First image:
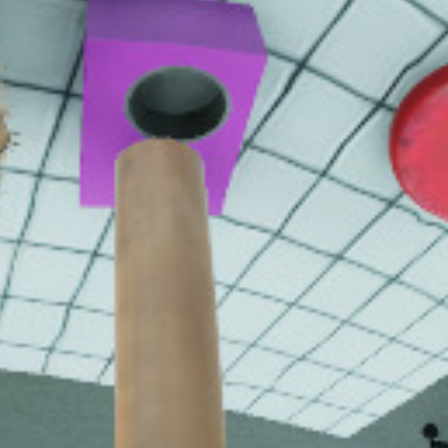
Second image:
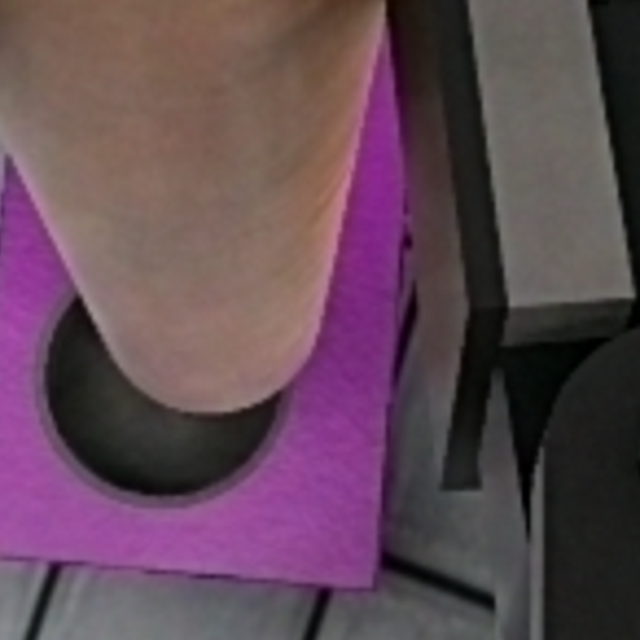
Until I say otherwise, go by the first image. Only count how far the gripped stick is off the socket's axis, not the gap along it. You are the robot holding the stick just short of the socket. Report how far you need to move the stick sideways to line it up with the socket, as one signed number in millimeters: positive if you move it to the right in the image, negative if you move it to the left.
+7 mm
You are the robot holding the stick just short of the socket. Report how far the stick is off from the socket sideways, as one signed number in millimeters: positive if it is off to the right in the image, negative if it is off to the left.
-7 mm
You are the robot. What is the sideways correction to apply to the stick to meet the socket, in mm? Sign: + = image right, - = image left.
+7 mm
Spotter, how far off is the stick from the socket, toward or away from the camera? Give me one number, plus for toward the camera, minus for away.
-7 mm
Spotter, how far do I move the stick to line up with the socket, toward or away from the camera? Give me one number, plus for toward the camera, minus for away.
+7 mm
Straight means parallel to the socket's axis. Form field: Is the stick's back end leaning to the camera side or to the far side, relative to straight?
The back end leans 3° to the far side.
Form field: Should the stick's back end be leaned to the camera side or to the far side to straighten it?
The back end should be leaned 3° to the camera side.
